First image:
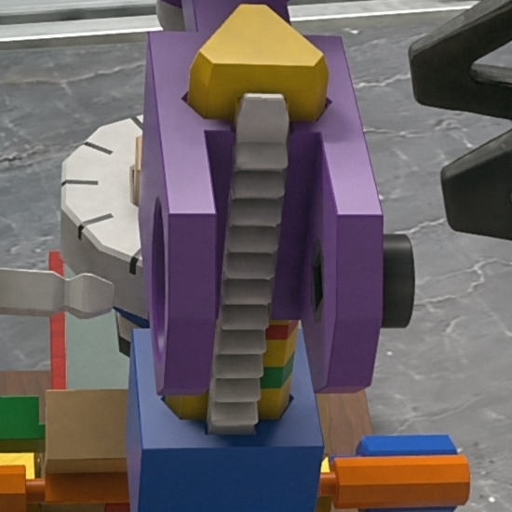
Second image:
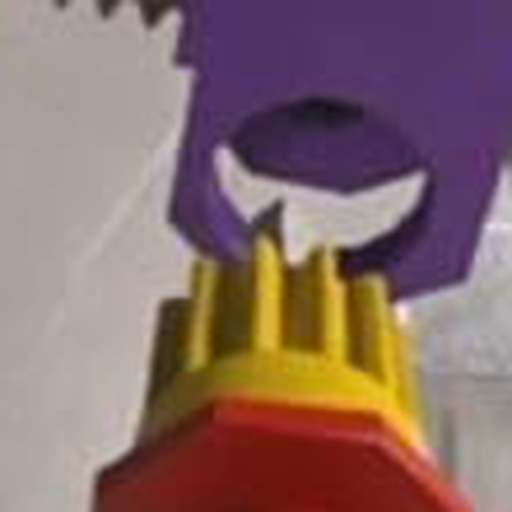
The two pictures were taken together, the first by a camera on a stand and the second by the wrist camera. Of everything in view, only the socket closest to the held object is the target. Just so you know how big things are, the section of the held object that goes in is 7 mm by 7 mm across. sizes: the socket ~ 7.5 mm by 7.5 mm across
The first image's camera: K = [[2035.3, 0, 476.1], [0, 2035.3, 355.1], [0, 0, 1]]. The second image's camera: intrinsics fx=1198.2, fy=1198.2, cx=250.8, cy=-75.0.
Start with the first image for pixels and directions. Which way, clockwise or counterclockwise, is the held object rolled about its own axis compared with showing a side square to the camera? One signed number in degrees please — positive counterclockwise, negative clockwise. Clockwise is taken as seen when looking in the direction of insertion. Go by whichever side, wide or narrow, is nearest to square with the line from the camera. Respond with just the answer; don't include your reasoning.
+10
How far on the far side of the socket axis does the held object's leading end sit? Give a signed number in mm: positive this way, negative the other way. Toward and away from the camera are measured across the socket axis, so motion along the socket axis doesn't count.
+4.0
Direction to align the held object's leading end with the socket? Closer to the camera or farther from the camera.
closer
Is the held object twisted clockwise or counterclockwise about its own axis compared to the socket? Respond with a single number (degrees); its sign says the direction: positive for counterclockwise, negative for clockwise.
-9
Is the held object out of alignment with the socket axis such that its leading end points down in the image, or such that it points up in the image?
down
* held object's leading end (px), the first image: [112, 298]
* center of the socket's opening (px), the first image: [317, 280]
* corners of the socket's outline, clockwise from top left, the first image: [319, 253], [322, 294], [315, 308], [313, 267]
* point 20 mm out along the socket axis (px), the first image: [204, 281]
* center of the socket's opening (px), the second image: [325, 85]
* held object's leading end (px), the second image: [280, 216]
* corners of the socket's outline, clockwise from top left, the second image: [289, 85], [324, 53], [361, 85], [326, 116]
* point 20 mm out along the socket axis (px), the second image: [320, 159]
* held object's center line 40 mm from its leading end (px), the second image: [277, 470]
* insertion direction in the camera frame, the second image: [0.09, -0.39, 0.92]
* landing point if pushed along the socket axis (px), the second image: [295, 72]
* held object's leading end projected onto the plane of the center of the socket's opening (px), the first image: [314, 297]
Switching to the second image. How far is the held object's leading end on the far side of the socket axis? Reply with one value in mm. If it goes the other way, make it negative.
-1.8
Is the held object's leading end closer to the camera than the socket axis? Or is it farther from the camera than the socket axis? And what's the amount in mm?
closer, 1.8 mm
